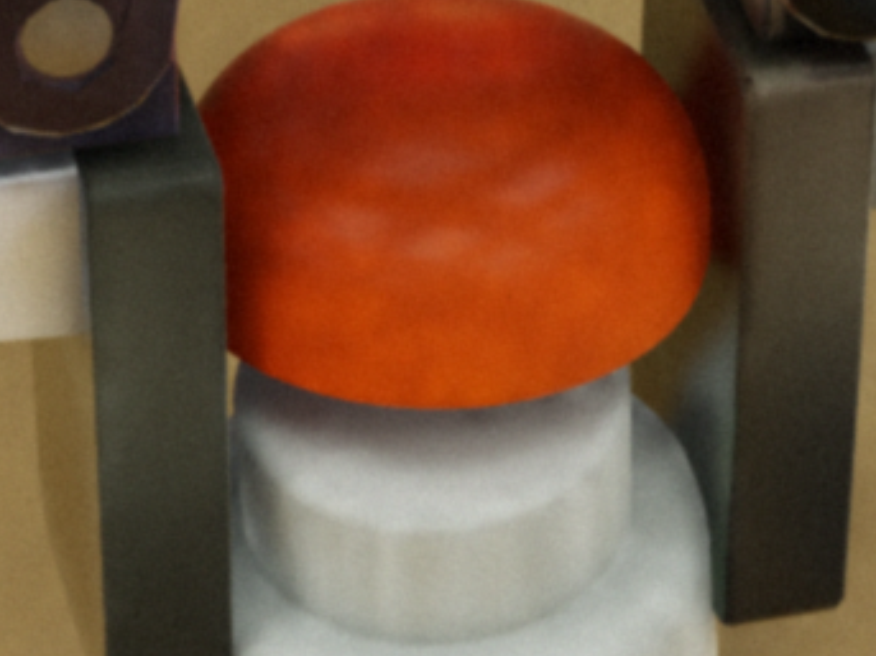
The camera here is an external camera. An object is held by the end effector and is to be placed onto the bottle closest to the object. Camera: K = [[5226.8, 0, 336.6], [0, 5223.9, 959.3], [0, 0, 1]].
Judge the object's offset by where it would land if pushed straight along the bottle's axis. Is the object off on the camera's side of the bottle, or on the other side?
the other side
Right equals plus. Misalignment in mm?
0.8 mm
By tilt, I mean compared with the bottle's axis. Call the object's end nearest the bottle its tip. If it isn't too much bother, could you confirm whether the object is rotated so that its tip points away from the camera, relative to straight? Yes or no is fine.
No
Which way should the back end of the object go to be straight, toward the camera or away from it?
Toward the camera, by 9°.
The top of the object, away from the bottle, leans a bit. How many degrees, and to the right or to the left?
2° to the right
